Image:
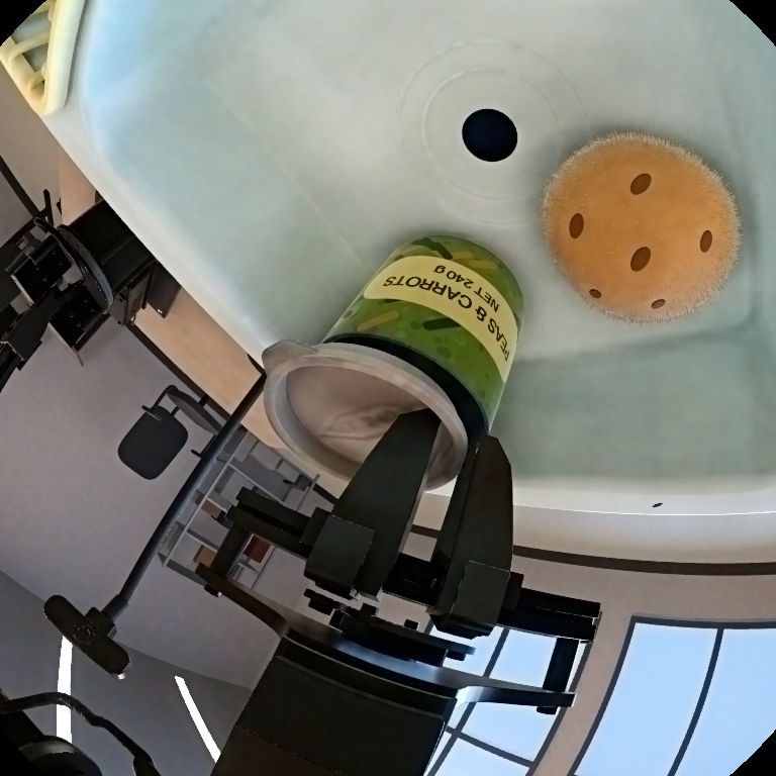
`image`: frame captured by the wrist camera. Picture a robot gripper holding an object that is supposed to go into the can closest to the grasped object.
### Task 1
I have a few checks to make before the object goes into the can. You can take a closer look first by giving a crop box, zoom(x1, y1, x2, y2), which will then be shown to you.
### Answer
zoom(280, 170, 600, 490)
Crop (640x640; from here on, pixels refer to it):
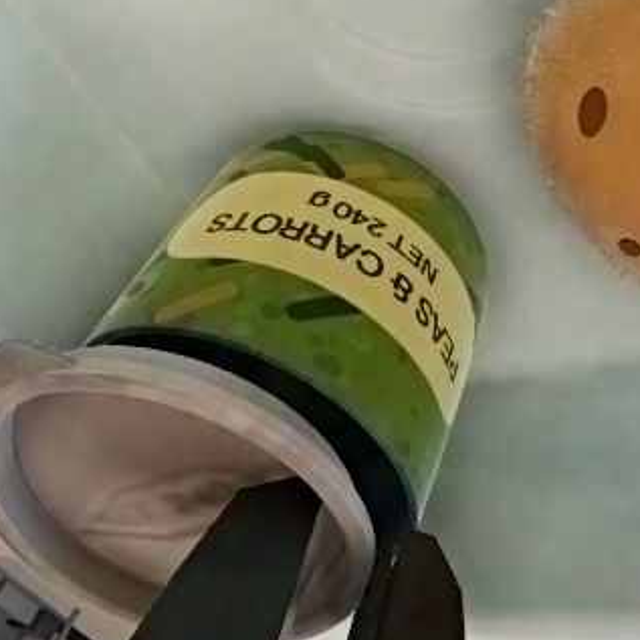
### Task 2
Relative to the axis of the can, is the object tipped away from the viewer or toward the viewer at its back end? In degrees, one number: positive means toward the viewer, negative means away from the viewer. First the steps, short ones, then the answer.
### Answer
Leading end at x=175, y=491
10 mm back along its center line: x=155, y=542
If it were straight, that would be at x=145, y=543
The difference has a component of 4.2 px toward the viewer
At about 2.26 px/mm, that's 4.2 / 2.26 = 1.9 mm
Its back end leans asin(1.9 / 10) = 11° that way, so its leading end points away from the viewer
Answer: +11
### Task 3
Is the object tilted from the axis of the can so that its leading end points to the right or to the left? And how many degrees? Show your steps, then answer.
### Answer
Leading end at x=175, y=491
10 mm back along its center line: x=155, y=542
If it were straight, that would be at x=145, y=543
The difference has a component of 8.3 px to the right
At about 6.68 px/mm, that's 8.3 / 6.68 = 1.2 mm
Its back end leans asin(1.2 / 10) = 7° that way, so its leading end points to the left
Answer: Left, 7°
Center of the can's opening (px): x=233, y=468
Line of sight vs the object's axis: 55°
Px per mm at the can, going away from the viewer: 2.9
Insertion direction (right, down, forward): [0.43, -0.75, 0.50]
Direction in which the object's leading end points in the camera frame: [0.26, -0.71, 0.65]
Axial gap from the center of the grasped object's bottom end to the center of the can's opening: 9.5 mm
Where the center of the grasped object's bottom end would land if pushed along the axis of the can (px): x=202, y=445
